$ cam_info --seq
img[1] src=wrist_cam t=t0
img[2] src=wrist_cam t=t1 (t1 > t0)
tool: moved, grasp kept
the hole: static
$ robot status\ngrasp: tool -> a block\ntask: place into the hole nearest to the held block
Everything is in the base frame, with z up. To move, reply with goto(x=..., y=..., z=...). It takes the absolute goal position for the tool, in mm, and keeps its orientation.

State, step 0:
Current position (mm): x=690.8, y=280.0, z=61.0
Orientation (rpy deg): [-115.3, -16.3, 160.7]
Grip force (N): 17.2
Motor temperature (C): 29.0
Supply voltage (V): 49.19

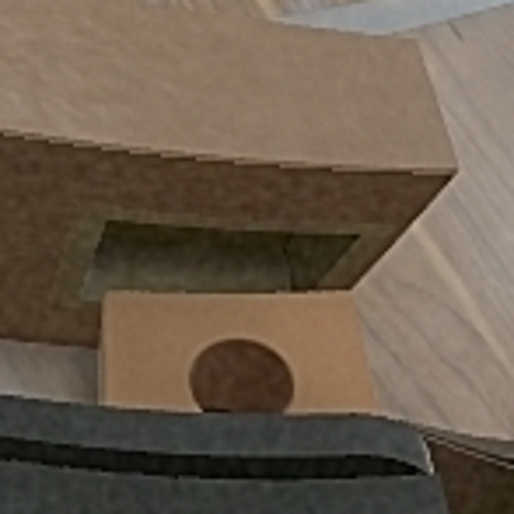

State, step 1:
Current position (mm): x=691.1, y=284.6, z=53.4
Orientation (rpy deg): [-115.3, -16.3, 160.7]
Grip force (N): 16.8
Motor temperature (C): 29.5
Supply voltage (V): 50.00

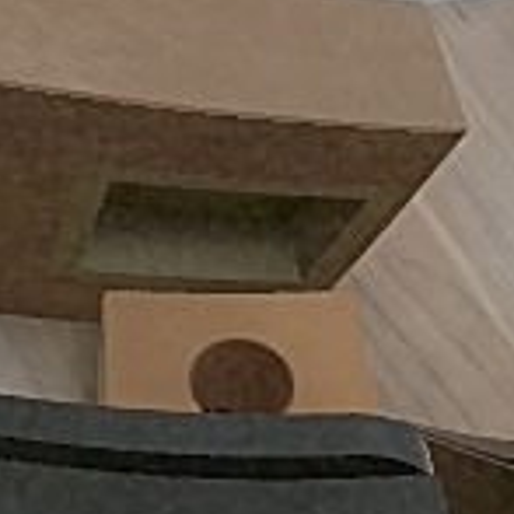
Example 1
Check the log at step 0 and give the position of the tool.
x=690.8, y=280.0, z=61.0
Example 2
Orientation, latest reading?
[-115.3, -16.3, 160.7]
